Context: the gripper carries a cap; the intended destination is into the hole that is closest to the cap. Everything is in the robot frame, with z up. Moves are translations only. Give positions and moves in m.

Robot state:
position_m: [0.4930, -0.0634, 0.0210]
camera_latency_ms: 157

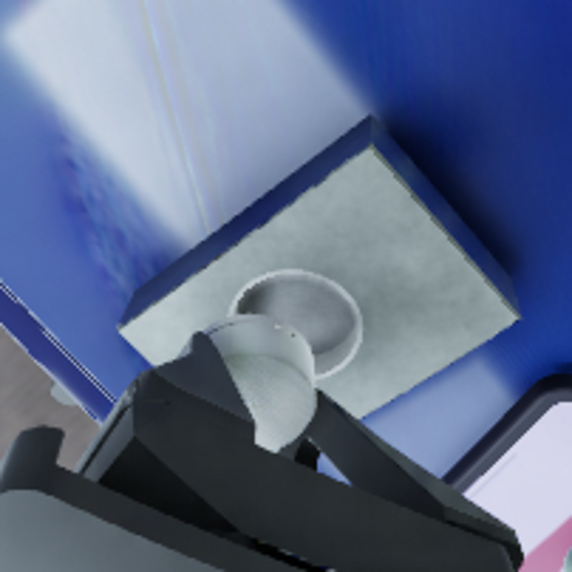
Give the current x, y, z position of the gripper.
[0.4930, -0.0634, 0.0210]
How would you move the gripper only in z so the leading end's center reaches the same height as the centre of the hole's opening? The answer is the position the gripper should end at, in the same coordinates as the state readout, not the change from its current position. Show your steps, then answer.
Now at [0.4930, -0.0634, 0.0210]
Move by [0.0000, 0.0000, -0.0108]
x: 0.4930 + 0.0000 = 0.4930
y: -0.0634 + 0.0000 = -0.0634
z: 0.0210 - 0.0108 = 0.0102
Final answer: [0.4930, -0.0634, 0.0102]
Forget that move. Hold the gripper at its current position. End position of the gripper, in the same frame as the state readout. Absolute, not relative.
[0.4930, -0.0634, 0.0210]
